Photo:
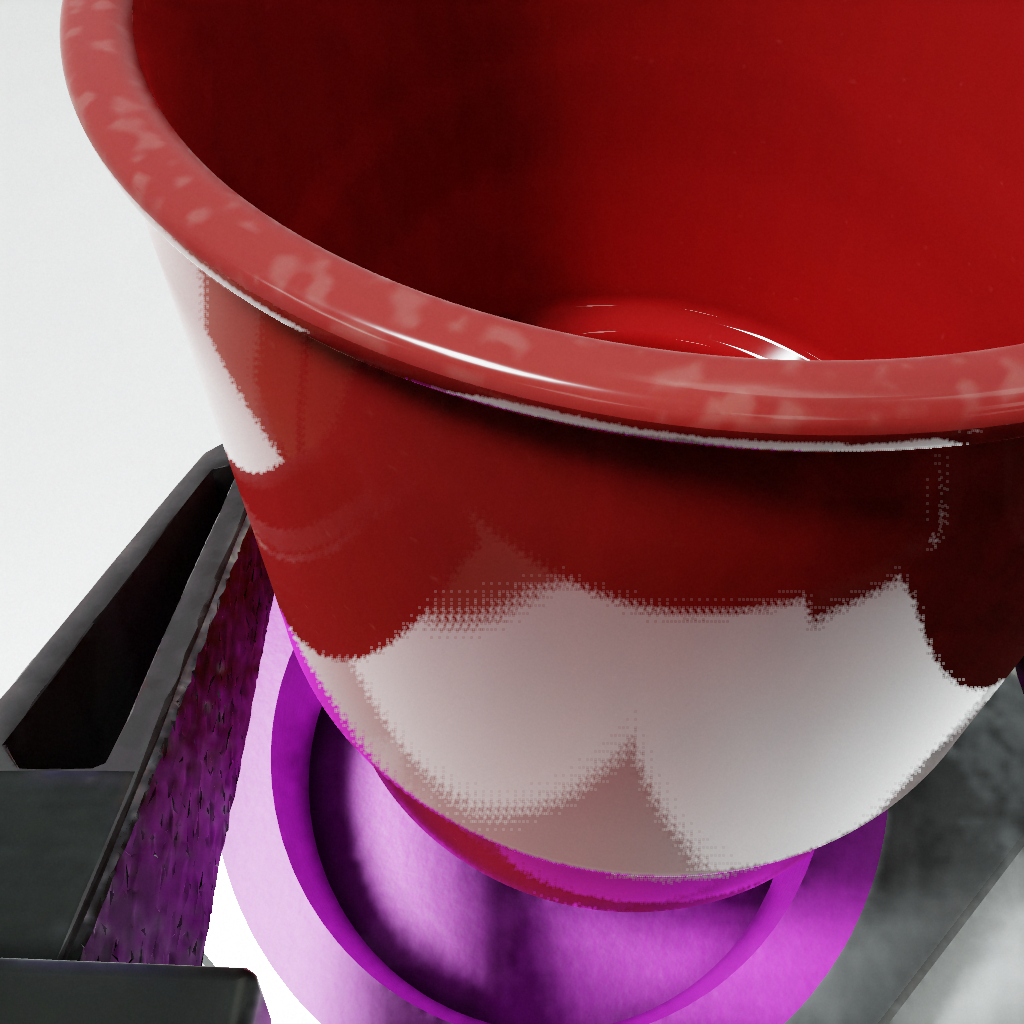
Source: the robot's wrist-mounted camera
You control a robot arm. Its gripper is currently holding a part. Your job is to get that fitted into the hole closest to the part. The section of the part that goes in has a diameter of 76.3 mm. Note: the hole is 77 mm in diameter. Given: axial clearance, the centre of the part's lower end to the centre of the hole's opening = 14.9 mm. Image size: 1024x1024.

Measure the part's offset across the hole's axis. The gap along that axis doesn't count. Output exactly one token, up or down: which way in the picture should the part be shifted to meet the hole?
down

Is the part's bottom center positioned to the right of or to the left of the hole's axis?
Right

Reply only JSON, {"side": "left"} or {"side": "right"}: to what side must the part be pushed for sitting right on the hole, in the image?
{"side": "left"}

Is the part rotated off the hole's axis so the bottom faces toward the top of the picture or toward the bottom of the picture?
Down

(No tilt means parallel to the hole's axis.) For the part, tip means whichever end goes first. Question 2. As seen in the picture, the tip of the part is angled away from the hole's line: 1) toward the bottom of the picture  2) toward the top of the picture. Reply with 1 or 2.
1

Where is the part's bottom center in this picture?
(614, 643)

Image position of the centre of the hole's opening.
(546, 732)

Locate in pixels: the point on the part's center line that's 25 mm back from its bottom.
(632, 528)

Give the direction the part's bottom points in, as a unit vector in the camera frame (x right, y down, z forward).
[0.00, 0.60, 0.80]

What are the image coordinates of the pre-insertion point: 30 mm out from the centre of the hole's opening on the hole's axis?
(545, 677)

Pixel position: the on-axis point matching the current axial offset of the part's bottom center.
(546, 707)

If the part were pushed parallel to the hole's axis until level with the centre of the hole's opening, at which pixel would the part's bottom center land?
(608, 673)
